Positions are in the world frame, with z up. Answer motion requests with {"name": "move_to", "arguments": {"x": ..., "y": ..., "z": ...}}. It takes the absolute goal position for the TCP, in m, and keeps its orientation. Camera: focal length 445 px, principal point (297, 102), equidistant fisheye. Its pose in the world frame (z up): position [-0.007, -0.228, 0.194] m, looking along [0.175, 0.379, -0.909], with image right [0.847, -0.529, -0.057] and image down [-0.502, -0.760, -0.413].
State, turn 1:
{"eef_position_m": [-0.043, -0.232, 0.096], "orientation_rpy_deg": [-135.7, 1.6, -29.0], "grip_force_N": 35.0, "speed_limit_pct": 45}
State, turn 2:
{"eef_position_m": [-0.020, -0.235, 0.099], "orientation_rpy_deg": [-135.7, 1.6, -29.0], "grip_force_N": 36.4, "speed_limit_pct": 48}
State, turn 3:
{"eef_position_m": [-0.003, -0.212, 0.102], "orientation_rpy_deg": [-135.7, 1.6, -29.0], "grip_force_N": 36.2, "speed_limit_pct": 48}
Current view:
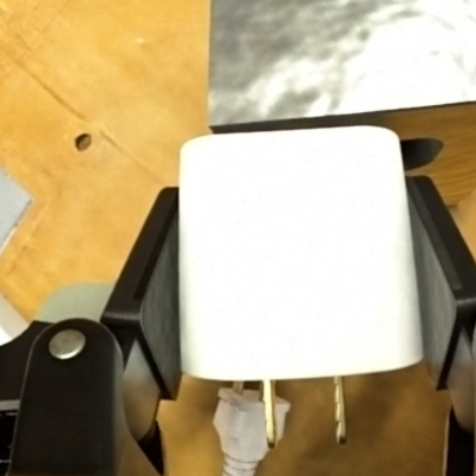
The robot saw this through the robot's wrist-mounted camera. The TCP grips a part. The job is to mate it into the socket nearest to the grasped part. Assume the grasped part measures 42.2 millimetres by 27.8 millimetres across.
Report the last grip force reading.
36.2 N
